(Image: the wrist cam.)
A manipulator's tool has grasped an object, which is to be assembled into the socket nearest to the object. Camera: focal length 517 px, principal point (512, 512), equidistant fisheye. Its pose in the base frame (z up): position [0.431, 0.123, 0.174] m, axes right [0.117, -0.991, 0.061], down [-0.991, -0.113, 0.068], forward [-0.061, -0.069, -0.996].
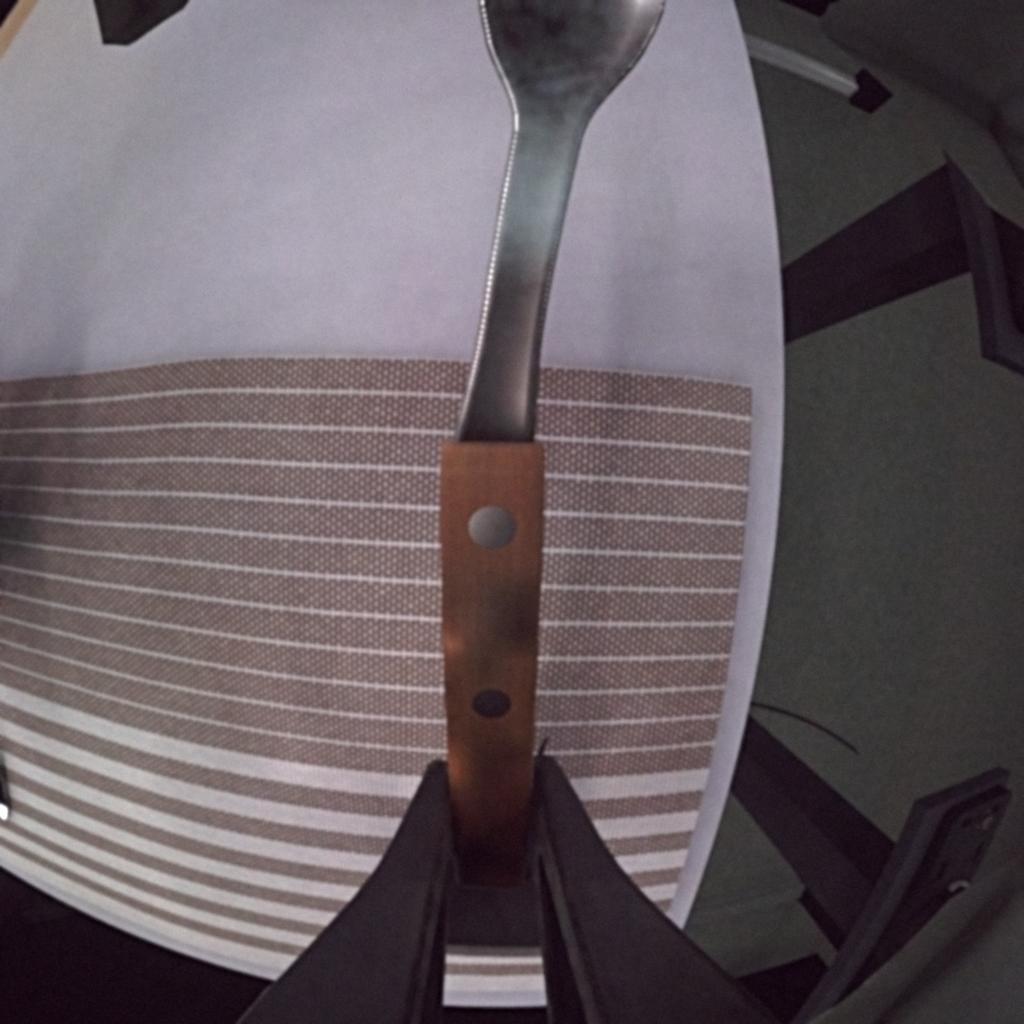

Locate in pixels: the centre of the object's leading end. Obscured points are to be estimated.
(490, 871)

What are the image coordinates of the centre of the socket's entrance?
(500, 858)

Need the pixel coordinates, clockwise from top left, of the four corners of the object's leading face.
(461, 851), (521, 853), (522, 891), (458, 888)

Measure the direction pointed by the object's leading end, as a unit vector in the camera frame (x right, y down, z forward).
[-0.04, 0.93, 0.36]

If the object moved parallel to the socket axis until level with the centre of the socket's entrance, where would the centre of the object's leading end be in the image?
(490, 884)

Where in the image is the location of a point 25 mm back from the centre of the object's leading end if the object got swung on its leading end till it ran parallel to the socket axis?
(491, 842)

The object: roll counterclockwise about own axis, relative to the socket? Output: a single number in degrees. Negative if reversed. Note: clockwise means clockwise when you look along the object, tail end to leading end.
0

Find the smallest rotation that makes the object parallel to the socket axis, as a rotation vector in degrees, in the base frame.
[1, -15, 1]

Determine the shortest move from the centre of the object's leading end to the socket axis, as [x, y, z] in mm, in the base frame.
[4.1, -2.3, -5.9]

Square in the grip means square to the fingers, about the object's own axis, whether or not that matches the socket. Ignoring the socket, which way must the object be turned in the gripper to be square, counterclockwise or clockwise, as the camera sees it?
It must be turned counterclockwise in the gripper.

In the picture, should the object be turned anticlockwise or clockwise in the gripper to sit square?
anticlockwise

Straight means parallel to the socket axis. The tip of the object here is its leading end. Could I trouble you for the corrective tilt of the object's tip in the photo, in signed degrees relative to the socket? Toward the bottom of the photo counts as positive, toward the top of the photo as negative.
-15°

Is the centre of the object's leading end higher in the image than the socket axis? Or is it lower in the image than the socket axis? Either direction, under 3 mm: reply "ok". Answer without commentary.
lower

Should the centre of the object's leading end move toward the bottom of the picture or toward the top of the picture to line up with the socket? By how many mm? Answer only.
7.2 mm up

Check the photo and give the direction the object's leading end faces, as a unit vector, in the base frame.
[-0.95, -0.09, -0.30]
